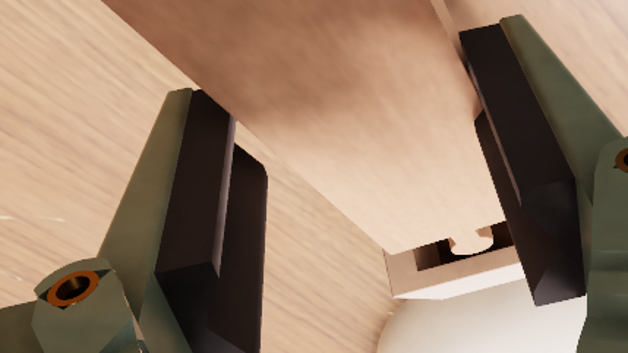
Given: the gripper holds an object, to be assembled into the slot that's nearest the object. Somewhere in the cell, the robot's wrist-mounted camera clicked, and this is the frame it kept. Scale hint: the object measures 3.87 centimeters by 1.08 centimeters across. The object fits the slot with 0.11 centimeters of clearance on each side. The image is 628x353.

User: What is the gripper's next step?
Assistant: Tilt the object's tail end 13° toward the bottom of the picture, pivoting on its leading end. Roll it 3° clockwise, as seen from its tail end. Move the object 2 mm toward the top of the picture. Then push it straight in.

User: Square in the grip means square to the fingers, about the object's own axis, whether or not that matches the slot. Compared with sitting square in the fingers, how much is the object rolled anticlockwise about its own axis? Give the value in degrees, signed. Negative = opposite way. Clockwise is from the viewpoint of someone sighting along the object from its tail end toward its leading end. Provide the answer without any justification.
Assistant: 0

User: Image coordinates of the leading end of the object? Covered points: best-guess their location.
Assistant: [473, 234]

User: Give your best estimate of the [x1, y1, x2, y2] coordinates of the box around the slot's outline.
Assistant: [407, 187, 556, 272]

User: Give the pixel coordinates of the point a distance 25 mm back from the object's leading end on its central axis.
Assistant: [449, 204]

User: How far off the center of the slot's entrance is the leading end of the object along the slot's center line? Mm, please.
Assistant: 4 mm

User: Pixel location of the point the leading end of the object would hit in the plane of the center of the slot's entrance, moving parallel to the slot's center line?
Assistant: [477, 235]

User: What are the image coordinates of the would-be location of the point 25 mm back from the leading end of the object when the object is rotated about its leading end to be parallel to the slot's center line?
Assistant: [443, 226]

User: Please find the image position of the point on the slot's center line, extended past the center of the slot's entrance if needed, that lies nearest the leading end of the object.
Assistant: [475, 229]

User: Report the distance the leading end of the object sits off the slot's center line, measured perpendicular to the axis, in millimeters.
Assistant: 2
